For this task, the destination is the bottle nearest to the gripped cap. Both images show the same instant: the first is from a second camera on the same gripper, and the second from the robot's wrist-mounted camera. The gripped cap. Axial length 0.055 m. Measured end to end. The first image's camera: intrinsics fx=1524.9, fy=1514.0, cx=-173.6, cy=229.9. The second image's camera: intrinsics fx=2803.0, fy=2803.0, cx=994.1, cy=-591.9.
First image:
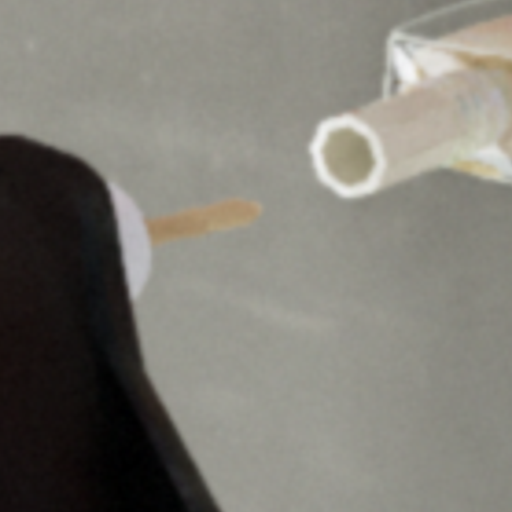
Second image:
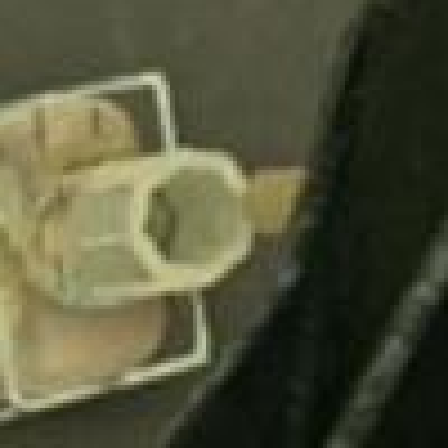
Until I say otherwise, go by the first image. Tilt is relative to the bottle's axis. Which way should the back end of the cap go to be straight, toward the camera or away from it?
Away from the camera, by 3°.

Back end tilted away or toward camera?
toward

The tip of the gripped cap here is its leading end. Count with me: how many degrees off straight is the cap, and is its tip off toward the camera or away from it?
3 degrees, away from the camera.

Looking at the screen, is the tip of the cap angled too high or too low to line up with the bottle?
Too low

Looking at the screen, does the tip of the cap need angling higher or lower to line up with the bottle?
Higher

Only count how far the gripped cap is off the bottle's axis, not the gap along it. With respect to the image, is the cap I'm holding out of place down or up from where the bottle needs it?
down

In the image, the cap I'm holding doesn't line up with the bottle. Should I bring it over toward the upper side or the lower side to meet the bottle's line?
upper

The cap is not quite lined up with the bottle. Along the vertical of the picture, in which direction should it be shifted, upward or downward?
Upward

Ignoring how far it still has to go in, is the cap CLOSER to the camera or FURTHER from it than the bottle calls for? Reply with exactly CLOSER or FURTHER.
FURTHER

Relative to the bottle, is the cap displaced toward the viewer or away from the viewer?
Away from the viewer

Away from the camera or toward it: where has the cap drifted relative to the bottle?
Away from it
